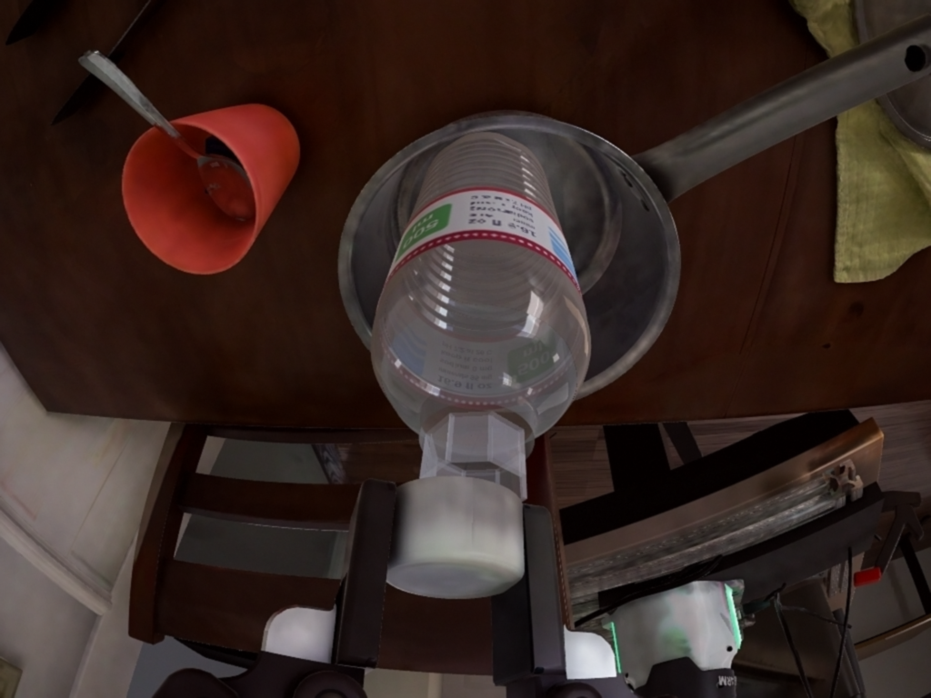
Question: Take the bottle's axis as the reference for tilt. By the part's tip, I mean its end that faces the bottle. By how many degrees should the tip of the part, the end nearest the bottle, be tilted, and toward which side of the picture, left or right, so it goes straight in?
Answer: 2.1° to the right

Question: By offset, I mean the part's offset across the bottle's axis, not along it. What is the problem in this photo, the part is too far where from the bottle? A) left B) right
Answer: A

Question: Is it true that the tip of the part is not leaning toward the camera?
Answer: No

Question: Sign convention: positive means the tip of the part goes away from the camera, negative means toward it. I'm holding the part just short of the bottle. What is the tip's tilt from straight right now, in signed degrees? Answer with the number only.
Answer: -5.0

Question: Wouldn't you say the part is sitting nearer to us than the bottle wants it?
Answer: No
